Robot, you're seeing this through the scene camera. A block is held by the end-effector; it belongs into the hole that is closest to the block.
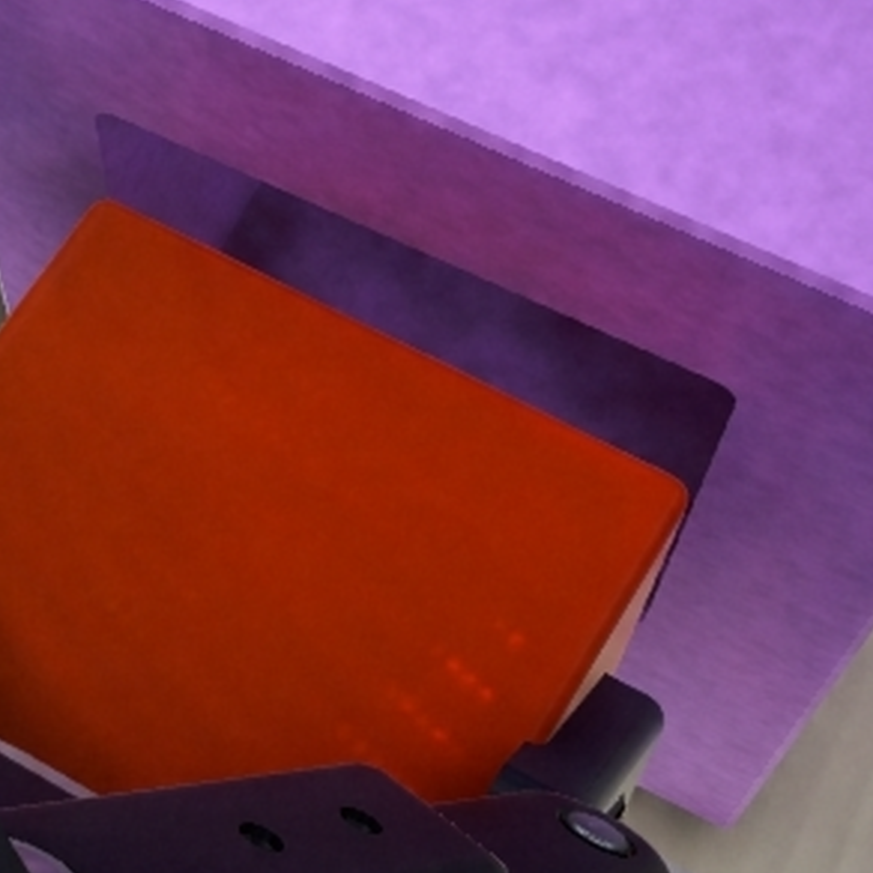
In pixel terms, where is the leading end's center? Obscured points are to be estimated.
(367, 476)
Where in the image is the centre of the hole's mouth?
(391, 388)
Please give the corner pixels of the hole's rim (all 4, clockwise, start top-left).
(93, 103), (740, 392), (641, 627), (138, 386)
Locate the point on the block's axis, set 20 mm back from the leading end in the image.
(251, 658)
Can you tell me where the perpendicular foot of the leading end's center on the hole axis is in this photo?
(351, 458)
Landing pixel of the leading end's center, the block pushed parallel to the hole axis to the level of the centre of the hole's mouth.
(406, 406)
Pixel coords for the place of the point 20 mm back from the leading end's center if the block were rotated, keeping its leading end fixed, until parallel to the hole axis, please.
(258, 671)
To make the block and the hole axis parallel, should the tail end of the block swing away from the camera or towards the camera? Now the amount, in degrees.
6 degrees away
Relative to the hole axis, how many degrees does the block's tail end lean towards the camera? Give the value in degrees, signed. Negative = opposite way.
+6
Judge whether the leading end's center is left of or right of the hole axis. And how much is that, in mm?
1.9 mm right
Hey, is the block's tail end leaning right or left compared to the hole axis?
left
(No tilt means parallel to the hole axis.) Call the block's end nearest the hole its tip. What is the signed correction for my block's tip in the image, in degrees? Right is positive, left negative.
-3°
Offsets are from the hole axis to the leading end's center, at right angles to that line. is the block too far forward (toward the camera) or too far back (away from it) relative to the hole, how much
too far back, 1.9 mm
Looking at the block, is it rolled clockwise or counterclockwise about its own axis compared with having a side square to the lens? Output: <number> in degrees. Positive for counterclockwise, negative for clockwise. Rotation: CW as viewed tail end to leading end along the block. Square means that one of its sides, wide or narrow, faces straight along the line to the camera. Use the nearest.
+11
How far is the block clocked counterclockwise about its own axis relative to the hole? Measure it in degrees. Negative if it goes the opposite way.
0
